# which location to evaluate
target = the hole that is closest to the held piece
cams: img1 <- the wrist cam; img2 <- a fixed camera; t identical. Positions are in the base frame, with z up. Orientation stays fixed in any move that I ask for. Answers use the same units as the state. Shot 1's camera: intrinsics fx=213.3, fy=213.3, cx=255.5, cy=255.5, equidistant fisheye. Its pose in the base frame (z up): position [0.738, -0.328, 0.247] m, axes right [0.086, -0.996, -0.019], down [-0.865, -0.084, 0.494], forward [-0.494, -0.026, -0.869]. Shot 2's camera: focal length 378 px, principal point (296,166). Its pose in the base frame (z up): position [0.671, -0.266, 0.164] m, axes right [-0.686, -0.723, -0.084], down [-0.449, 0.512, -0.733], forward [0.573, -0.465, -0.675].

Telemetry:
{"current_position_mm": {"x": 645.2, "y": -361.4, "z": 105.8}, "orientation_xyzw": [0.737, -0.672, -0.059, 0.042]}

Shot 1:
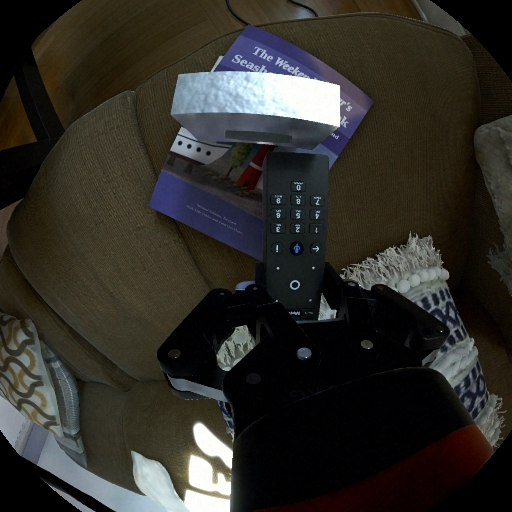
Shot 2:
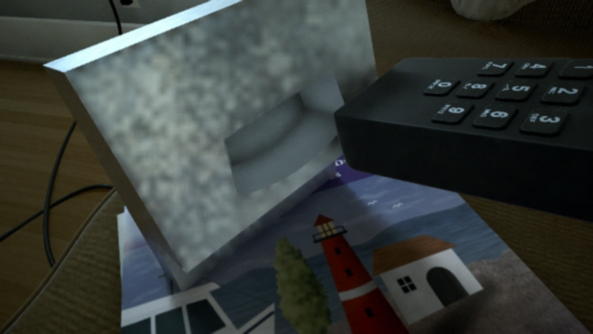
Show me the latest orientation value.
[0.737, -0.672, -0.059, 0.042]
